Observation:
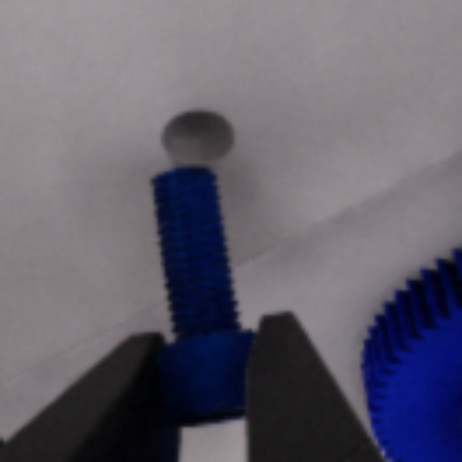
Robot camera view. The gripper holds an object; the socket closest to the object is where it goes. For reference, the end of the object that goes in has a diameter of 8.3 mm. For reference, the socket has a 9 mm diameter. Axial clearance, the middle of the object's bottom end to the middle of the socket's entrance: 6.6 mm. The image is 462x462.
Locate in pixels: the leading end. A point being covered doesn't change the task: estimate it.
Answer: x=183, y=177
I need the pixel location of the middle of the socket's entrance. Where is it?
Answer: x=198, y=139
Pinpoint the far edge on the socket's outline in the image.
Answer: x=199, y=165
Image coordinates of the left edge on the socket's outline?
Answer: x=162, y=140
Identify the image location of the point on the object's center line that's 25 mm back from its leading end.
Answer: x=216, y=387
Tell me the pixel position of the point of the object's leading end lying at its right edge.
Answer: x=216, y=172
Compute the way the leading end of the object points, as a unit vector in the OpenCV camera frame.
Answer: [-0.15, -0.86, 0.49]
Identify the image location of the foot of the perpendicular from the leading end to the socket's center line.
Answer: x=199, y=175
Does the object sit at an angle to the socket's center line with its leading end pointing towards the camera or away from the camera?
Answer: Towards
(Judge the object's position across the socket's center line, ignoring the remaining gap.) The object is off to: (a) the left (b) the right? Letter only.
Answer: a
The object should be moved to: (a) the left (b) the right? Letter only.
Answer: b
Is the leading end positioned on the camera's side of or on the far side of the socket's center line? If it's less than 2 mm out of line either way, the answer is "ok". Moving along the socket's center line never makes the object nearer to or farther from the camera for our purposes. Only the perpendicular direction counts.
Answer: ok
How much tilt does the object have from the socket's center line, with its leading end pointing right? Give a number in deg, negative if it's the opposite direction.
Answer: -7
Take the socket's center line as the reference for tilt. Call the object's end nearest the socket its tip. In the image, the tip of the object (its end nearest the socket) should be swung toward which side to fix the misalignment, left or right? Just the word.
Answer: right
